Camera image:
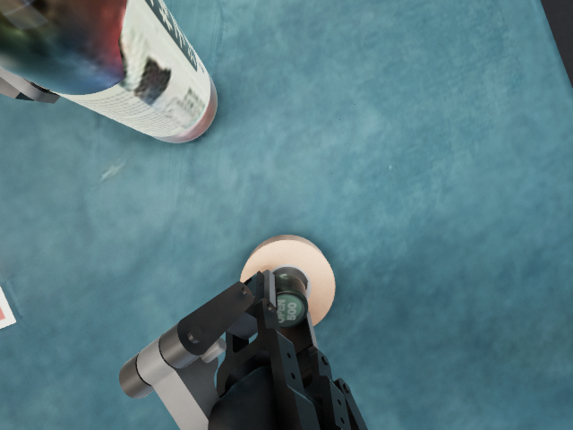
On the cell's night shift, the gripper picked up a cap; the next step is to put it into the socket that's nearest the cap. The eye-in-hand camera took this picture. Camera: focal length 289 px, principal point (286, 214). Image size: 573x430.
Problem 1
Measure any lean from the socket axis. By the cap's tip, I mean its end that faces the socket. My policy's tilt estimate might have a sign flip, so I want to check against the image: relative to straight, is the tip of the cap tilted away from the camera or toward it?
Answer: The tip is tilted toward the camera.

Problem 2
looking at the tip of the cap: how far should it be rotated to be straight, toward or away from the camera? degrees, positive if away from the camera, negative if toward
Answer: +16°

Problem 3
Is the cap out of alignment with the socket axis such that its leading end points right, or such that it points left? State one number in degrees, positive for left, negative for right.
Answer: 2

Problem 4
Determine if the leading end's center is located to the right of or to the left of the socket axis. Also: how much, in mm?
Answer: left, 2.8 mm

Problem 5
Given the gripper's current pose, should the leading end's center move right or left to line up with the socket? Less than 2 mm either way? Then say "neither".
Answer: right

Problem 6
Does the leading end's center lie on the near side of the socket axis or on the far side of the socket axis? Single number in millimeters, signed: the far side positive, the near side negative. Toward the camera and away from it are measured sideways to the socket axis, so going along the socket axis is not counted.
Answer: -1.9

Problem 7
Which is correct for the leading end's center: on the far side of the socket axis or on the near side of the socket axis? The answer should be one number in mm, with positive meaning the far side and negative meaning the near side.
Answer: -1.9
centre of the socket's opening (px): (287, 287)
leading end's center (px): (283, 292)
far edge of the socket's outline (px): (288, 308)
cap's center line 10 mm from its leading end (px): (284, 301)
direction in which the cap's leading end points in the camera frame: [-0.06, -0.33, 0.94]
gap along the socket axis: 16.0 mm
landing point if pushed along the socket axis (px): (283, 285)
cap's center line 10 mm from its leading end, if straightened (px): (283, 297)
